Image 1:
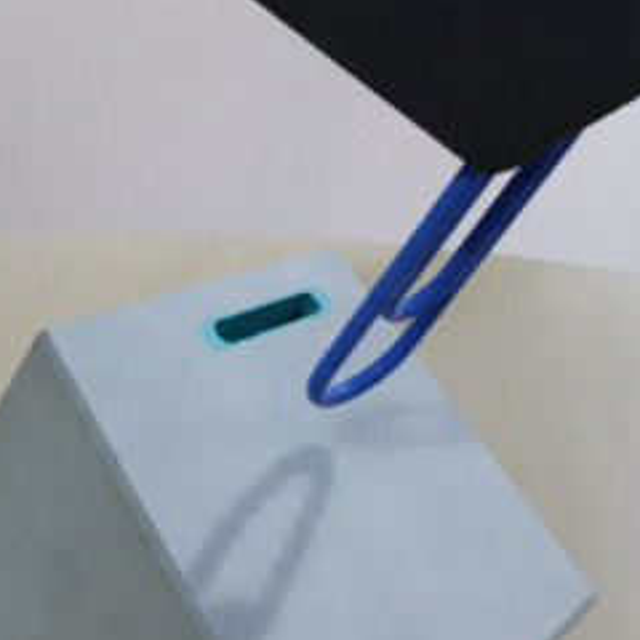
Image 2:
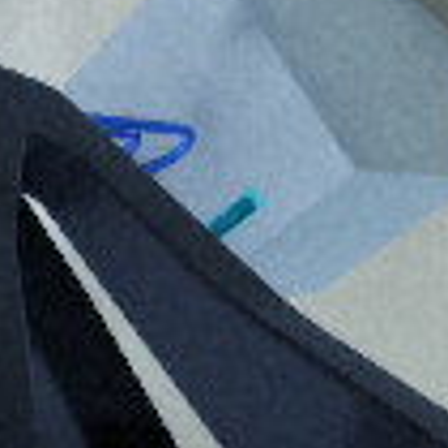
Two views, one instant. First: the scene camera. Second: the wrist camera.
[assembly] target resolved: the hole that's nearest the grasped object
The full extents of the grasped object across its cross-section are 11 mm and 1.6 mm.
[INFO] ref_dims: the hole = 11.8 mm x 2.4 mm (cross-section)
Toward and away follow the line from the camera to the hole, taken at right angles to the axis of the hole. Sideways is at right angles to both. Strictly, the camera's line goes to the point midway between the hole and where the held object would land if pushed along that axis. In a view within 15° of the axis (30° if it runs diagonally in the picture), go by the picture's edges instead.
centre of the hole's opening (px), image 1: (270,316)
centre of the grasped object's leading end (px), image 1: (335,400)
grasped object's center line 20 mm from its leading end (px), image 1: (469,222)
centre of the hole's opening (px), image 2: (219,227)
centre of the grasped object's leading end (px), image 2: (181,152)
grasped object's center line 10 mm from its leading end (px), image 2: (131,149)
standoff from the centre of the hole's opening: 2.6 mm
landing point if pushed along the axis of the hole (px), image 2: (193,153)
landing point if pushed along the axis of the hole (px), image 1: (319,420)
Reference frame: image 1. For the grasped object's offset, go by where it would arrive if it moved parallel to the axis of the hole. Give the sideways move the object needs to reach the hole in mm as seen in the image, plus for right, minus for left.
-8.3 mm
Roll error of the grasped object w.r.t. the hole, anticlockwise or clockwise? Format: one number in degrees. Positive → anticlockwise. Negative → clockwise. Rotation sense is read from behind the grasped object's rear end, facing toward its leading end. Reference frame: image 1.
-3.0
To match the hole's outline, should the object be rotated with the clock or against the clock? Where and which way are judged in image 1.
against
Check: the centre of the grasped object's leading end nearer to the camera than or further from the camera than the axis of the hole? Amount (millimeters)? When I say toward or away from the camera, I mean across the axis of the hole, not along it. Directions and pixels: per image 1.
nearer, 5.7 mm
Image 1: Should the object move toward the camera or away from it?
away
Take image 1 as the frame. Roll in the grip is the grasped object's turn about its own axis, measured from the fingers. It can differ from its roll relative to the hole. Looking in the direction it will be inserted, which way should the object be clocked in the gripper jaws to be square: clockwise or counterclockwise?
Counterclockwise
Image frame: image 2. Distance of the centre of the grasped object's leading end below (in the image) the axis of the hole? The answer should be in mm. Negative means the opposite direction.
-9.1
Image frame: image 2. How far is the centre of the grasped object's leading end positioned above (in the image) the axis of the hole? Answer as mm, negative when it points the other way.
9.1
